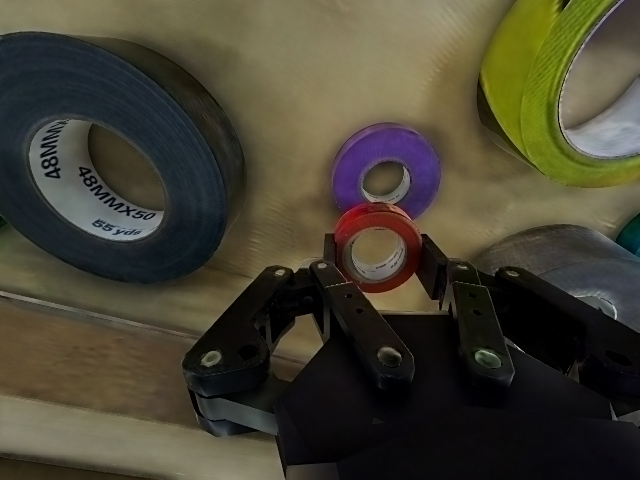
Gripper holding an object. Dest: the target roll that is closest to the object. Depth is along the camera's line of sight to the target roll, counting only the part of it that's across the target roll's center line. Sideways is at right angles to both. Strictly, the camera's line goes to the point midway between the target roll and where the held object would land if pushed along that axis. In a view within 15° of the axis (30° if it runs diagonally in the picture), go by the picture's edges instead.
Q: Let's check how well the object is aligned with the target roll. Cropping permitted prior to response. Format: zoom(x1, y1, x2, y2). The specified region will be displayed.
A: zoom(260, 90, 510, 340)
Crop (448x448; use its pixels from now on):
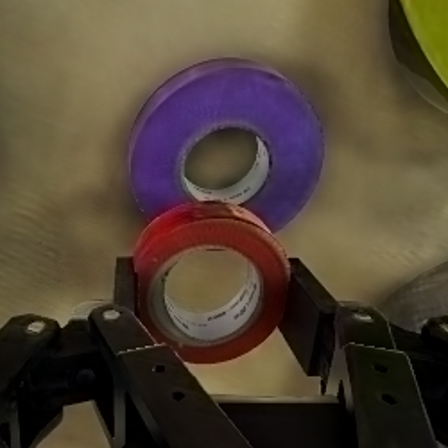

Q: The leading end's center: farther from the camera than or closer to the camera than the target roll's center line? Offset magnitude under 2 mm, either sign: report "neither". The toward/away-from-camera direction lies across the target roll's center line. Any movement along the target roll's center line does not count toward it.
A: farther

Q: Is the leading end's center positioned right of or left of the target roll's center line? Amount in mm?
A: 19 mm left

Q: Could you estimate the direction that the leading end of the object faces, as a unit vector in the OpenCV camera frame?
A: [0.02, -0.43, 0.90]

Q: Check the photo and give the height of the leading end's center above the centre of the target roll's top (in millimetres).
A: 39

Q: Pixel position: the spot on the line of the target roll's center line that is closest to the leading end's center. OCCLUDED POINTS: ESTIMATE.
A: (247, 216)

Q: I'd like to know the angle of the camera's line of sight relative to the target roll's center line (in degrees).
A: 25

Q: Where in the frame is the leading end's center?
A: (202, 272)

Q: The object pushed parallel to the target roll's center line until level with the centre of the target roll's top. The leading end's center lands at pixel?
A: (190, 219)

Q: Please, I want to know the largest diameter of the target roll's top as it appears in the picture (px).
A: 201

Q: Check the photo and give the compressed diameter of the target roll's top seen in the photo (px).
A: 175

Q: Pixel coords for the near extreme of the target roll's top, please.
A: (199, 76)

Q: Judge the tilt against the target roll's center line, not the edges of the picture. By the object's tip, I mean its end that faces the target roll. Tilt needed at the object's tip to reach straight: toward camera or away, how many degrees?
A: Toward, 7°

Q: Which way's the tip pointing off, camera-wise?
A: Away from the camera.

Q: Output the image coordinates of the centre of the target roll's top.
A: (226, 170)

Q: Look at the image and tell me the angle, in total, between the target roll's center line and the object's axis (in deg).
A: 8
